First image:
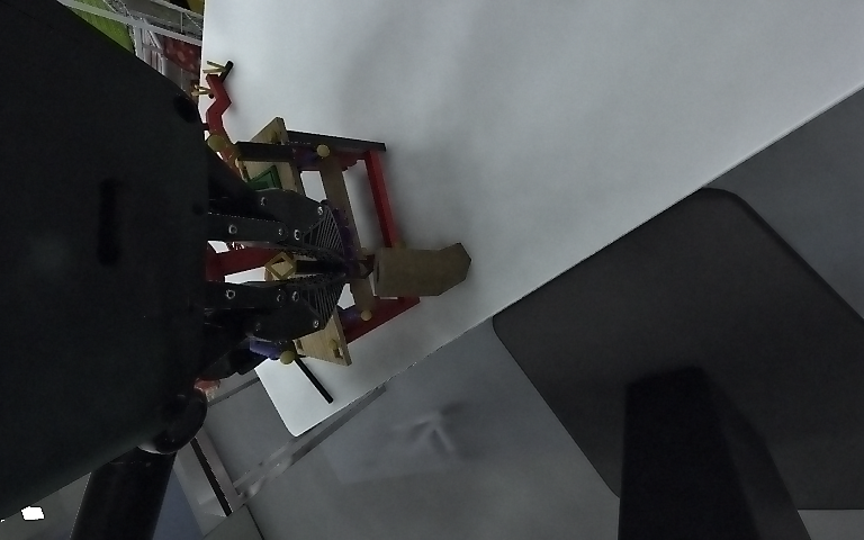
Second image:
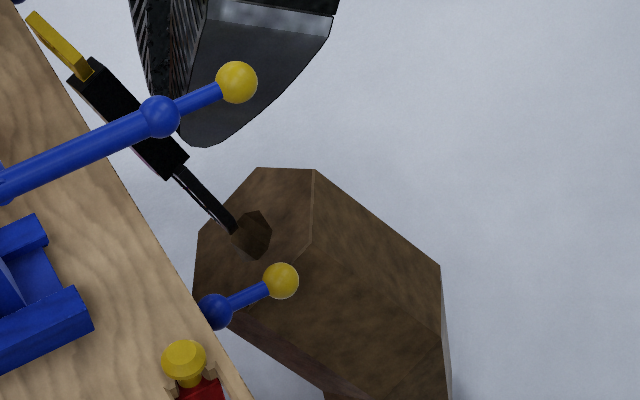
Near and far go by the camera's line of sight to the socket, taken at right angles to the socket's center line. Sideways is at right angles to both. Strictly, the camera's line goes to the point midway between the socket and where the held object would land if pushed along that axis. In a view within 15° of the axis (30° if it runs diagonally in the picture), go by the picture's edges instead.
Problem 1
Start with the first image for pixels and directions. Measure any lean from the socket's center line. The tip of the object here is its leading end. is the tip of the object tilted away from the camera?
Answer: yes

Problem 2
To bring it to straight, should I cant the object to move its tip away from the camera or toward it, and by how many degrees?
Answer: Tip toward the camera, 9°

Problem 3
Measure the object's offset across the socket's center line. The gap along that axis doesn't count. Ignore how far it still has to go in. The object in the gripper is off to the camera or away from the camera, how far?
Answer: Away from the camera, 1.6 mm.

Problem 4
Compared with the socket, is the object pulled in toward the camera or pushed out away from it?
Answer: Pushed out

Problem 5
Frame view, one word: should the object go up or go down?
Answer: down

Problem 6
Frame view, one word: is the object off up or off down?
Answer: up

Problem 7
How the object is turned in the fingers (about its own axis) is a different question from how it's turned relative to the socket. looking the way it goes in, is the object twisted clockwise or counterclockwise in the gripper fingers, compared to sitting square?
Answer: counterclockwise
